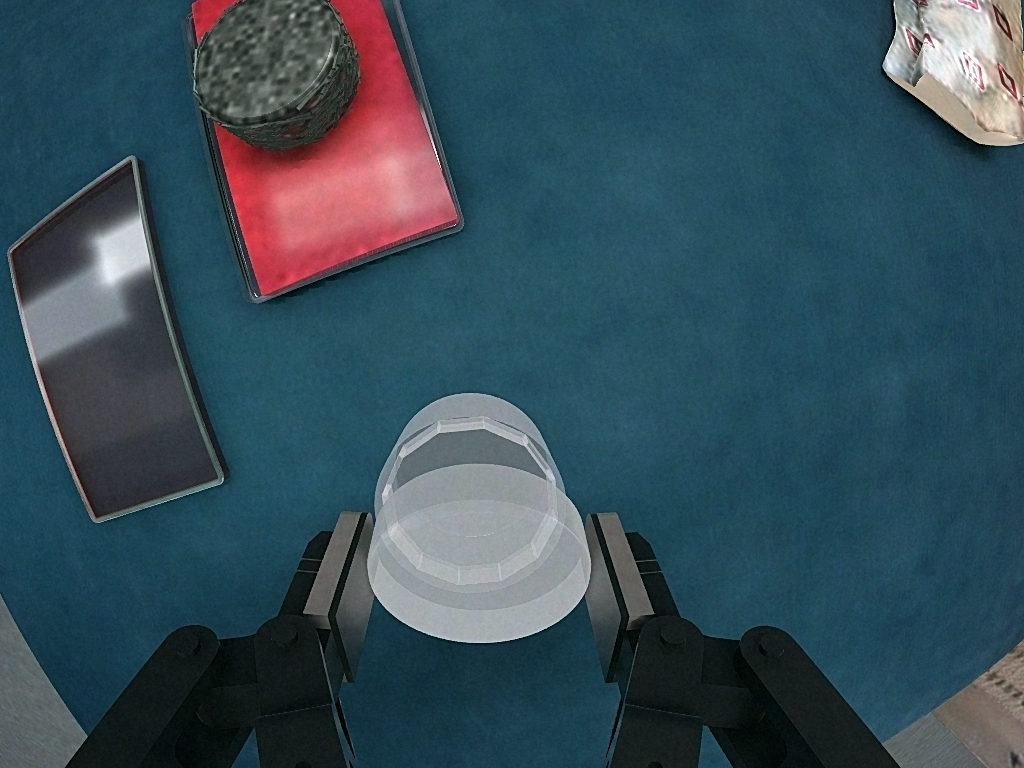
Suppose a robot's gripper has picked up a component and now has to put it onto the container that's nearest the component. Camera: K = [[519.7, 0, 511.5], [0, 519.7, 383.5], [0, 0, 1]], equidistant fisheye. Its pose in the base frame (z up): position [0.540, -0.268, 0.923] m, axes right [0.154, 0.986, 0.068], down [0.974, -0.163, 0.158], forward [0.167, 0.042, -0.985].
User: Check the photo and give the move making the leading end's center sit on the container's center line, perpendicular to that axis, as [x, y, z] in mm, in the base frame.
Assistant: [-7.3, -1.1, 0.0]

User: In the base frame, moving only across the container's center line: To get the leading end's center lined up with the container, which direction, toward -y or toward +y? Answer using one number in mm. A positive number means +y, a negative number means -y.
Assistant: -1.1

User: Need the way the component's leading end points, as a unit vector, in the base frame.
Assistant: [-0.32, 0.07, -0.95]

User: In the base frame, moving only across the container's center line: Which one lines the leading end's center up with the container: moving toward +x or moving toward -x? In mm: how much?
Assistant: 7.3 mm -x

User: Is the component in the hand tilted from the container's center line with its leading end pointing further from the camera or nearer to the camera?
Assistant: Nearer

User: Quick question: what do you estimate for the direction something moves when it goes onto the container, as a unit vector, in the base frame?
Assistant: [0.00, 0.00, -1.00]

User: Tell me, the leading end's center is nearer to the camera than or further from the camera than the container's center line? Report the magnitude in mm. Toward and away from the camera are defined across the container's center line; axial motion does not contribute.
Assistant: 7.0 mm further

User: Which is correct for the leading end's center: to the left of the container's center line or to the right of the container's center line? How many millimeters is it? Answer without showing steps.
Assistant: 2.4 mm right

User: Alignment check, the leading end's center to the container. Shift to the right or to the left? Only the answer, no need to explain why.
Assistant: Left

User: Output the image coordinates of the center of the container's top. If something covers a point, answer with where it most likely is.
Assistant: (469, 509)

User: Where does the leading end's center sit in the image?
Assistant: (479, 547)

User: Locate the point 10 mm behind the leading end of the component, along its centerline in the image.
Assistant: (479, 576)

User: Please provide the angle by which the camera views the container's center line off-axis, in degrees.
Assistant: 23

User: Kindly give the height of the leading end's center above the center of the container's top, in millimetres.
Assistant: 8.9

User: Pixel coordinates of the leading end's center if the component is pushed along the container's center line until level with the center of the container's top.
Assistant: (478, 532)
